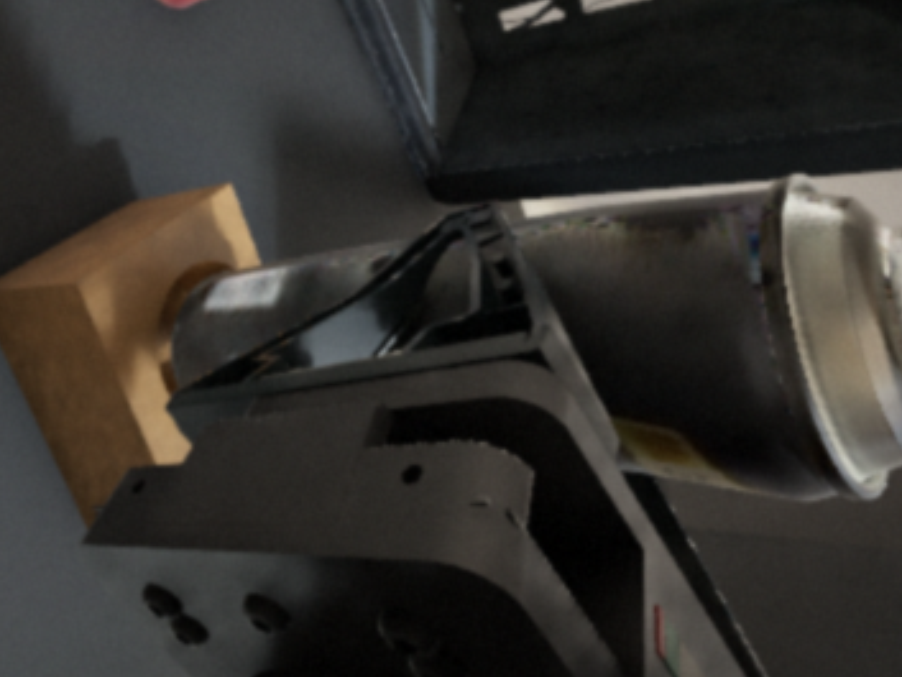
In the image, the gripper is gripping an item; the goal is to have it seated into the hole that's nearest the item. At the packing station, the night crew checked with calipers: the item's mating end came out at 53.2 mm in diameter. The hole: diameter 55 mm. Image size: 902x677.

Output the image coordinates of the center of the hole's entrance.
(214, 338)

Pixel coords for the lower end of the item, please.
(235, 347)

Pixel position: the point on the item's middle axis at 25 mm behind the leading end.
(283, 346)

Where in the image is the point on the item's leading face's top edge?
(235, 269)

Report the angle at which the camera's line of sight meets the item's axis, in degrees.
37

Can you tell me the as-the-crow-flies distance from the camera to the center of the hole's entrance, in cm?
24.0 cm

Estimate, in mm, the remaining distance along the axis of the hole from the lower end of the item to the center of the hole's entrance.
7.6 mm

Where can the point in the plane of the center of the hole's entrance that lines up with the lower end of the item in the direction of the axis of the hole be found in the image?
(219, 347)

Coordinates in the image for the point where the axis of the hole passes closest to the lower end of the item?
(230, 338)

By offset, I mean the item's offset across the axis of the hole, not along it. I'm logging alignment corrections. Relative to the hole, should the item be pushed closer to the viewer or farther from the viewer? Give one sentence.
It should be pushed closer to the viewer.

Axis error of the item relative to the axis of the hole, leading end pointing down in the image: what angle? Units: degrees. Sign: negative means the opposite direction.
1

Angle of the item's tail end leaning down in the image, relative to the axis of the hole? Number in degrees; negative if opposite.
-1

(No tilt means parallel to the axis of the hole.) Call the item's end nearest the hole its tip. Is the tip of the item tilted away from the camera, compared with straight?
Yes

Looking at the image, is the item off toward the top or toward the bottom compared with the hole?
It's off toward the bottom of the image.

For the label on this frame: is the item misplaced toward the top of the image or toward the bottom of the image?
Bottom
